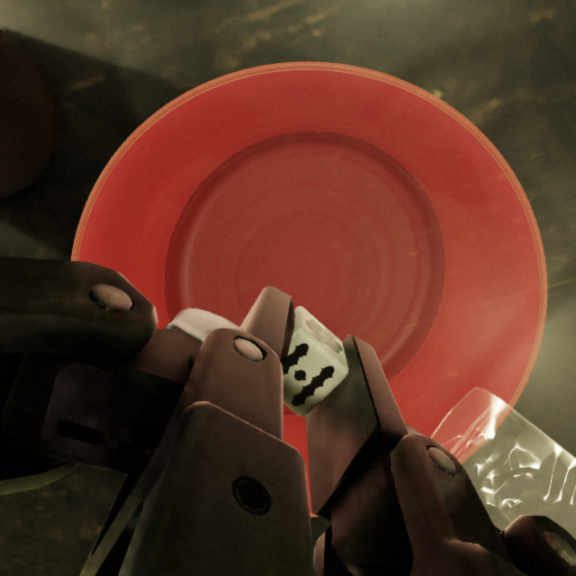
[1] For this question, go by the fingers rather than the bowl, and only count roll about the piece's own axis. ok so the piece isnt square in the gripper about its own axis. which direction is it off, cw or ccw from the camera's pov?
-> cw
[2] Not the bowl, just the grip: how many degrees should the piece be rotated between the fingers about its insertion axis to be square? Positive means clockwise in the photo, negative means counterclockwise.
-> -11°
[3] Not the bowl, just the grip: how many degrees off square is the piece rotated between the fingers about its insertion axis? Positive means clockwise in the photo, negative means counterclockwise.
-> 11°
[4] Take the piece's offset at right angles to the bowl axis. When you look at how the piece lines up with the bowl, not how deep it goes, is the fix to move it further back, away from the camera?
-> No
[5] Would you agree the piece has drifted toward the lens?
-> No
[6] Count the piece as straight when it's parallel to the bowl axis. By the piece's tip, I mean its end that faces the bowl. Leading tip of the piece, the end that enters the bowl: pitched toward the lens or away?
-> Toward the lens
